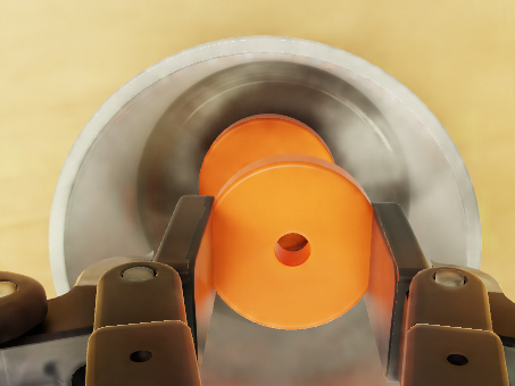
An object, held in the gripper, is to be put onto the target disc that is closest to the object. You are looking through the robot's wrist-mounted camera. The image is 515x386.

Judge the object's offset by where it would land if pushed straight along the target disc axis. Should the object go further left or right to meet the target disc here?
left
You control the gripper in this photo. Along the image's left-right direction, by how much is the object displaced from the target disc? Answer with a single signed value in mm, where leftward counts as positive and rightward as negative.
-6.1 mm
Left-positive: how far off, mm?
-6.1 mm
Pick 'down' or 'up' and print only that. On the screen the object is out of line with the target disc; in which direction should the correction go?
up
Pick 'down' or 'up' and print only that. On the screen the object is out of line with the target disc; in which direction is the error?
down
